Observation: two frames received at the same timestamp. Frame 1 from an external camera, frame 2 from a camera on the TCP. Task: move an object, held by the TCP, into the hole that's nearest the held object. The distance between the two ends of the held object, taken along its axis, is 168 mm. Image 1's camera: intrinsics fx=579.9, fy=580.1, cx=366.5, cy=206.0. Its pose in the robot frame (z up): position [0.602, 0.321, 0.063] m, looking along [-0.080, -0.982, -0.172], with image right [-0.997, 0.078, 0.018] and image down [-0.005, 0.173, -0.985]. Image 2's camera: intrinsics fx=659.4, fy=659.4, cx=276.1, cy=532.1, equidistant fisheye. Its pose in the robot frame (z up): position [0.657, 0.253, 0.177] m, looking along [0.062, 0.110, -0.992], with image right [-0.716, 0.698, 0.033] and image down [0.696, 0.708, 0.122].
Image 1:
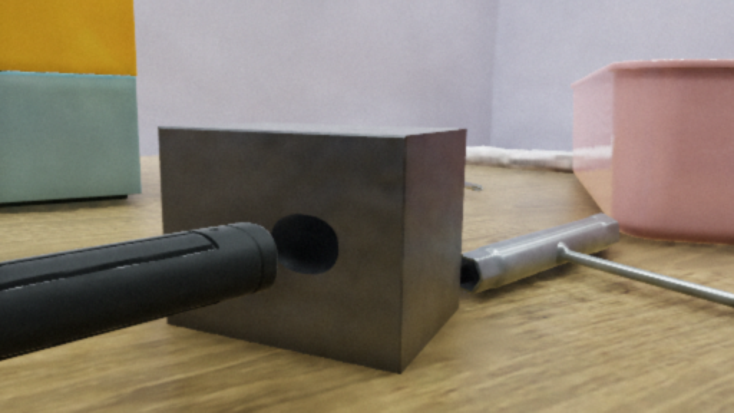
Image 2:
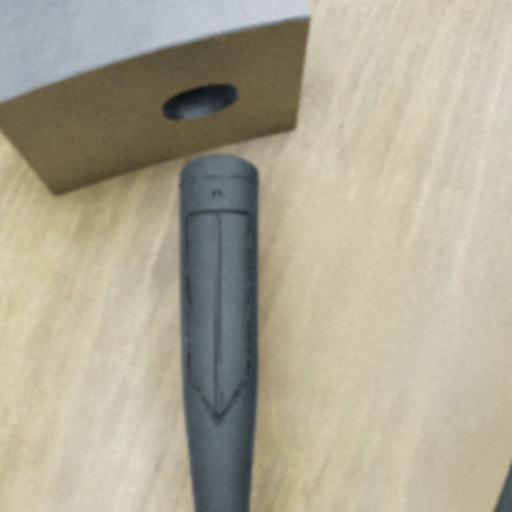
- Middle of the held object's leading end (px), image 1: (256, 255)
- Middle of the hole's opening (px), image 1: (303, 244)
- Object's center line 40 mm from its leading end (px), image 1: (65, 295)
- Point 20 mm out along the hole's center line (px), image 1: (256, 263)
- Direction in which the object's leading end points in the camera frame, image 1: [0.63, -0.10, 0.77]
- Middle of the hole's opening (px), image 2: (200, 102)
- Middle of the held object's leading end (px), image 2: (219, 165)
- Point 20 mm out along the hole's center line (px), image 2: (220, 169)
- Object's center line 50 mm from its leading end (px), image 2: (218, 371)
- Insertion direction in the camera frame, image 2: [-0.27, -0.96, -0.13]
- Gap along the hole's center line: 19.8 mm
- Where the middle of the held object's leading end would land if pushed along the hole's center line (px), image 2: (199, 99)
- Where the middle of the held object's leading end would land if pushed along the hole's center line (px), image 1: (303, 237)
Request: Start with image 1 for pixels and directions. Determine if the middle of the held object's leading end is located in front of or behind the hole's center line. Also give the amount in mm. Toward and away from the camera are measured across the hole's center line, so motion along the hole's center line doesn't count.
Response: In front, 0.7 mm
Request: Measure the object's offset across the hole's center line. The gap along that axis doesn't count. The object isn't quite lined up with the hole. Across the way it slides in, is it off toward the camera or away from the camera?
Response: toward
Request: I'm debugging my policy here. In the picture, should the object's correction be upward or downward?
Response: Downward
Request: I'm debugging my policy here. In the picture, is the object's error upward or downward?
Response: Upward
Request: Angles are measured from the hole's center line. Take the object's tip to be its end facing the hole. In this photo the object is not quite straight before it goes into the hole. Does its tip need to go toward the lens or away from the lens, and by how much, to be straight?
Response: Away from the lens, 13°
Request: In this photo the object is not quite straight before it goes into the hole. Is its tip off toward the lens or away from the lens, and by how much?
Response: Toward the lens, 13°
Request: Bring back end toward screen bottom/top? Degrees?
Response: Toward screen bottom, 7°
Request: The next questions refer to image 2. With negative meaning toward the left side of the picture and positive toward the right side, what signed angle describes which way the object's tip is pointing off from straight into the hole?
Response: +15°
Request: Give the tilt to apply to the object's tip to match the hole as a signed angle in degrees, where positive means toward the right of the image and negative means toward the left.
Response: -15°
